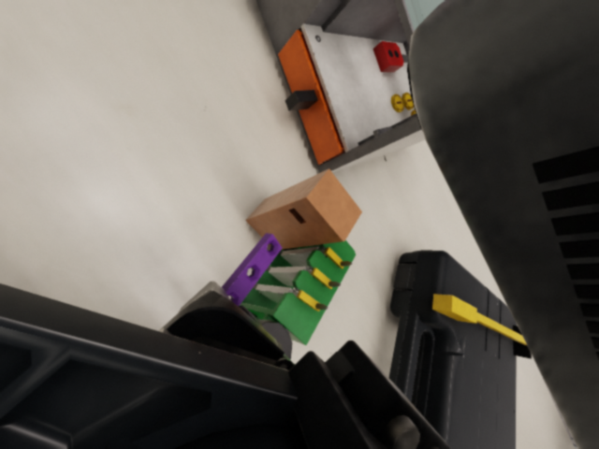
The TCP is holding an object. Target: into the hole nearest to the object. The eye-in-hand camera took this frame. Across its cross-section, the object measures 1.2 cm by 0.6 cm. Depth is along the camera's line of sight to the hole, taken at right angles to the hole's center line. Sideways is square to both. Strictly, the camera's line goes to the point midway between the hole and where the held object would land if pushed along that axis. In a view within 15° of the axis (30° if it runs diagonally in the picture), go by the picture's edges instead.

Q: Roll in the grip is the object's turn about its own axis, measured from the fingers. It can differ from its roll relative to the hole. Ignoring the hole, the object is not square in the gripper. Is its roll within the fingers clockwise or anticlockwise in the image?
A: Clockwise
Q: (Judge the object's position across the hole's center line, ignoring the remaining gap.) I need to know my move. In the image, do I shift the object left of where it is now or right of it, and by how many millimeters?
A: Right of it, 2.0 mm
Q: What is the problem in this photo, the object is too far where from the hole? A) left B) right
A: A
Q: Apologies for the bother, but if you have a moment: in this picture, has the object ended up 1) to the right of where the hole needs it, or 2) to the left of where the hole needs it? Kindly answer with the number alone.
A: 2
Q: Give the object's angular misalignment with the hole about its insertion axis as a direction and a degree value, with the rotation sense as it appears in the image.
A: clockwise 17 deg
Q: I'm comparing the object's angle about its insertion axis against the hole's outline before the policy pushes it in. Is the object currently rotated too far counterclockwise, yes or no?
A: No.
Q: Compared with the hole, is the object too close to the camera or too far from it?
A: Too close
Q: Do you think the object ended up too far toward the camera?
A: Yes
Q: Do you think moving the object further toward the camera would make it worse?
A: Yes
